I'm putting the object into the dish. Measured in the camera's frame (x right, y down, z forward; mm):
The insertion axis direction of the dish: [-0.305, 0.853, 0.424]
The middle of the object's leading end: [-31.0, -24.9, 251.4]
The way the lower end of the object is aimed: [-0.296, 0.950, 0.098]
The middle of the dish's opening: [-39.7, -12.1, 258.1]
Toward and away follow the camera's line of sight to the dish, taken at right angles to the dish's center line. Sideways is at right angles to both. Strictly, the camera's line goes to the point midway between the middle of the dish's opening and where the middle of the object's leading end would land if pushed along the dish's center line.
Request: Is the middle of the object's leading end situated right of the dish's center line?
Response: Yes

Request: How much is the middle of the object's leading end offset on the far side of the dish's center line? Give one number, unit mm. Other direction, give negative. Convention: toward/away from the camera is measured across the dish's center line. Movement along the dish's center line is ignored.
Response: -0.4

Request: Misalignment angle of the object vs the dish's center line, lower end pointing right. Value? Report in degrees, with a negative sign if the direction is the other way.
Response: -0.9

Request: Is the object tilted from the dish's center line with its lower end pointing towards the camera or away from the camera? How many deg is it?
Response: 19.6 degrees towards
